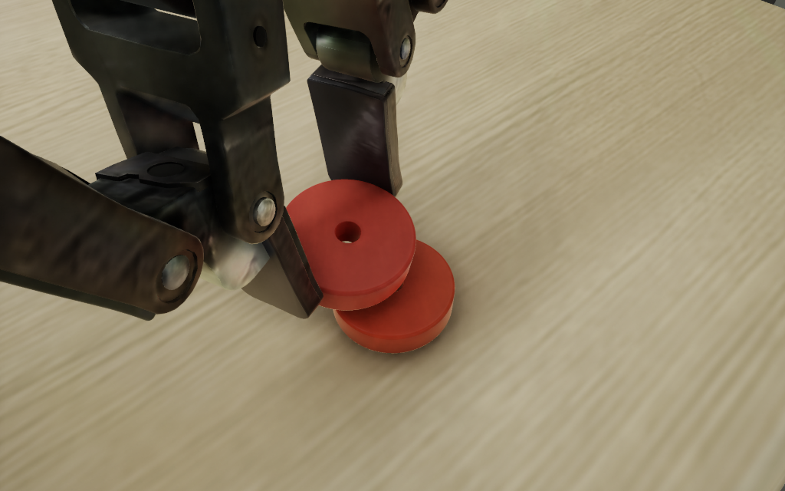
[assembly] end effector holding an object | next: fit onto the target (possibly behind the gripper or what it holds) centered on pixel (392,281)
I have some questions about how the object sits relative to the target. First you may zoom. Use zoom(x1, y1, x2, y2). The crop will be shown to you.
zoom(170, 60, 580, 470)
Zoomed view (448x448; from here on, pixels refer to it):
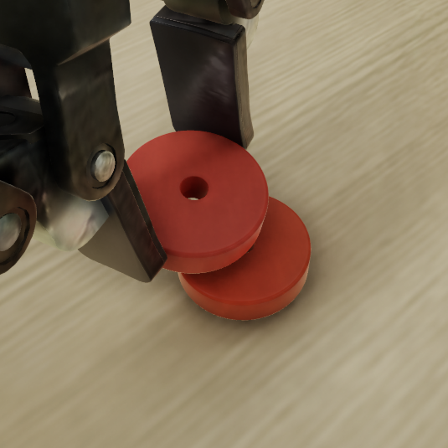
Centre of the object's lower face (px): (192, 209)
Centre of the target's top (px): (242, 242)
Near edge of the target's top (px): (249, 304)
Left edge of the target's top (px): (173, 247)
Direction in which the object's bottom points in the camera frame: [-0.13, 0.53, 0.84]
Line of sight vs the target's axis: 34°
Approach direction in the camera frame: [0.01, 0.62, 0.78]
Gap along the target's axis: 10.3 mm
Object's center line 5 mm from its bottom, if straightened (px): (190, 196)
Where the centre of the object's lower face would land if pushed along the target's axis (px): (195, 232)
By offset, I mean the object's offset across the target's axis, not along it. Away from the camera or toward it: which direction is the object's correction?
Toward the camera.
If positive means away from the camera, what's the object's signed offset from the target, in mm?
+4.1 mm
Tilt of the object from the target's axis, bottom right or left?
Left
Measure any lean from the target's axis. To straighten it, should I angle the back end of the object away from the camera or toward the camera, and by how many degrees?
Away from the camera, 7 degrees
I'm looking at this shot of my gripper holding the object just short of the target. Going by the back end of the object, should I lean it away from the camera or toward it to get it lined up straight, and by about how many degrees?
Away from the camera, 7°
